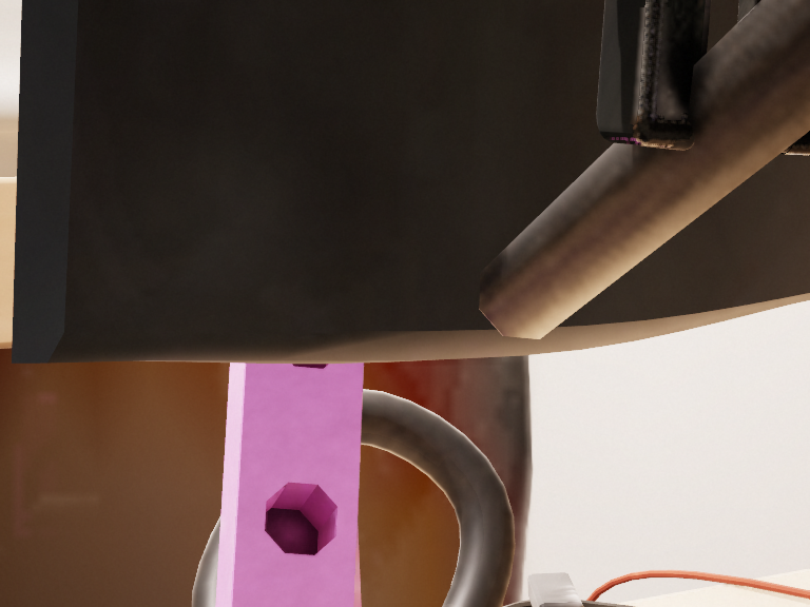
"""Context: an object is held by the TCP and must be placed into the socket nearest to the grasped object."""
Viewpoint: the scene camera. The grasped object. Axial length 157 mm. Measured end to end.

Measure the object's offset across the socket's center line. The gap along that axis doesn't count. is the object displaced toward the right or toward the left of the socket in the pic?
toward the right
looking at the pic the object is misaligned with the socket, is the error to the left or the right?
to the right
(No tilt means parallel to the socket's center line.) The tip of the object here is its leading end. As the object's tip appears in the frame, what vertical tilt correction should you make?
Tip tilted down
